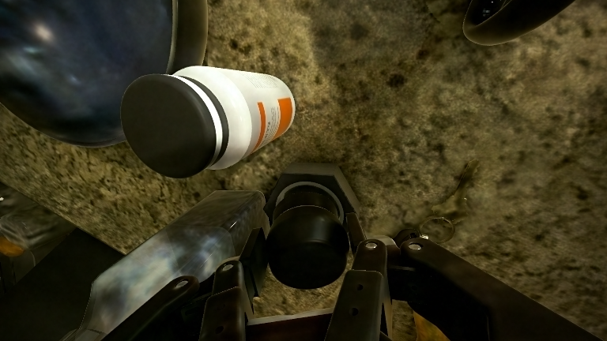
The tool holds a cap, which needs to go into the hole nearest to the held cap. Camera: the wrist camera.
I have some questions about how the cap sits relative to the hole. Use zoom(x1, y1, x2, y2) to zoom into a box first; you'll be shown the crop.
zoom(240, 160, 380, 300)
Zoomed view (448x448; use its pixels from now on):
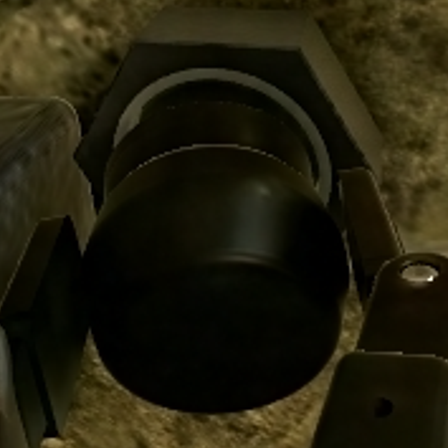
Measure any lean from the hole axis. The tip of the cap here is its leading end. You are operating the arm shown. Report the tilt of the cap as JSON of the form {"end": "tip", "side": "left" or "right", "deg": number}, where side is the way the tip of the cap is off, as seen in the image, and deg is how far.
{"end": "tip", "side": "left", "deg": 18}
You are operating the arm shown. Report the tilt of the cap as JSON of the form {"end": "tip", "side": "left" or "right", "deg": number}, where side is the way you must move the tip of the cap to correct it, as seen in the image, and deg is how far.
{"end": "tip", "side": "right", "deg": 18}
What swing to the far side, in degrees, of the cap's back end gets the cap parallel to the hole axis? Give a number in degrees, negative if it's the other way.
-4
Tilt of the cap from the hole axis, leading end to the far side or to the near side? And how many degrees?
4° to the near side
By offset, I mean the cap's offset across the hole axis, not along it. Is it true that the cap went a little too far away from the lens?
No
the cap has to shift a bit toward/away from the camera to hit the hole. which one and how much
away, 3.2 mm
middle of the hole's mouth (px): (218, 171)
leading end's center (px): (208, 184)
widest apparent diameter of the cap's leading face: 208 px
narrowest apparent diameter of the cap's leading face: 157 px
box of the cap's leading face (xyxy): [103, 100, 310, 258]
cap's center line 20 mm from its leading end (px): (212, 251)
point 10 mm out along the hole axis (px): (209, 193)
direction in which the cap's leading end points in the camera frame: [-0.04, -0.50, 0.86]
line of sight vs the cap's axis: 42°
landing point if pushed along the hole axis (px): (218, 159)
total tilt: 18°
